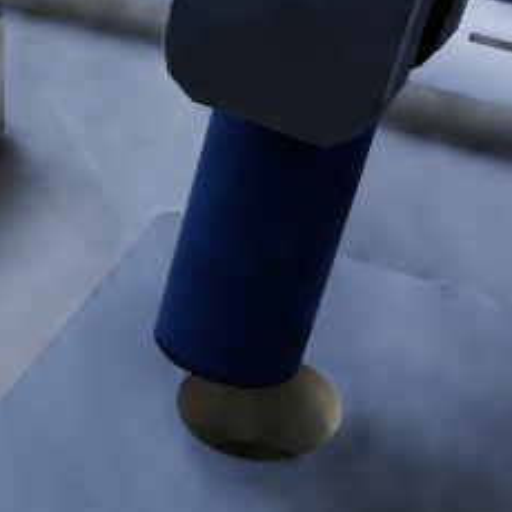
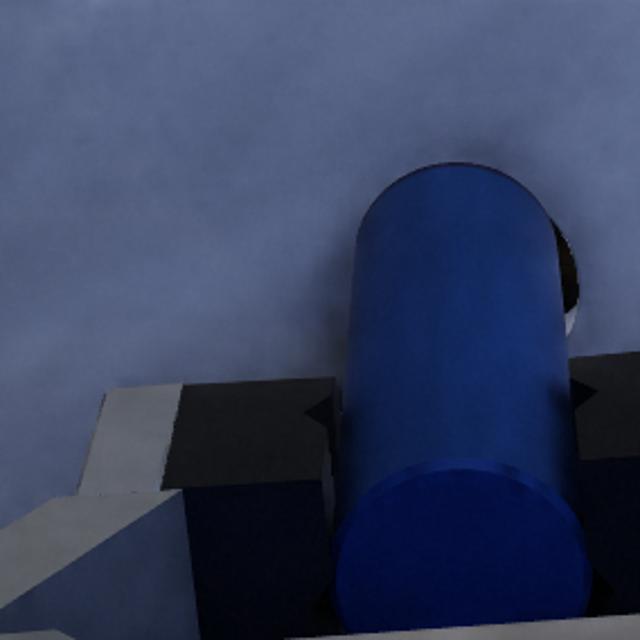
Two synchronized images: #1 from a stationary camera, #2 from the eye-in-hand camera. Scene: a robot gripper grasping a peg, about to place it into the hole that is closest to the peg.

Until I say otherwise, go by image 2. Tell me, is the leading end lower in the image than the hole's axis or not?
no
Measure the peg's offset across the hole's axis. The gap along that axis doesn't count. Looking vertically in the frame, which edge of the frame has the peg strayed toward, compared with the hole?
The top edge
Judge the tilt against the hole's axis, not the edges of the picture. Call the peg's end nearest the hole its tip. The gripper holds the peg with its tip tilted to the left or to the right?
The tip is tilted to the left.
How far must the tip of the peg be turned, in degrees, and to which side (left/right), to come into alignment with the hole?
12 degrees, right
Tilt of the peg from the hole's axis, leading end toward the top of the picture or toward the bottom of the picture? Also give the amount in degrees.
5 deg up
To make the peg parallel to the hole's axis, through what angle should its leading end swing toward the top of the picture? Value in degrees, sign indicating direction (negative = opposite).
-5
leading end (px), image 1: (226, 349)
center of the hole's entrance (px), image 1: (260, 402)
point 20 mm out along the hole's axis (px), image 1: (280, 248)
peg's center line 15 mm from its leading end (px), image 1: (264, 222)
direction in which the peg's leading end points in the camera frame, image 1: [-0.30, 0.88, 0.37]
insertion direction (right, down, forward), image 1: [-0.16, 0.83, 0.54]
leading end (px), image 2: (456, 254)
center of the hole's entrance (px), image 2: (471, 285)
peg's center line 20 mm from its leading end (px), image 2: (457, 366)
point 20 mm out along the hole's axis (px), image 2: (415, 372)
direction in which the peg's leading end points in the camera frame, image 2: [-0.03, -0.32, 0.95]
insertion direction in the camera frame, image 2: [0.18, -0.23, 0.95]
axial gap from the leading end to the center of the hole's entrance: 5.5 mm
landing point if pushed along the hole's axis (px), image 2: (470, 233)
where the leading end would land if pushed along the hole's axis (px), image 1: (222, 390)
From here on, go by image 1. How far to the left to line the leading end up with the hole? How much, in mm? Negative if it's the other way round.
-4.1
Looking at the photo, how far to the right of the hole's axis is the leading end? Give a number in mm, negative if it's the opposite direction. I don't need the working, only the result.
-4.1
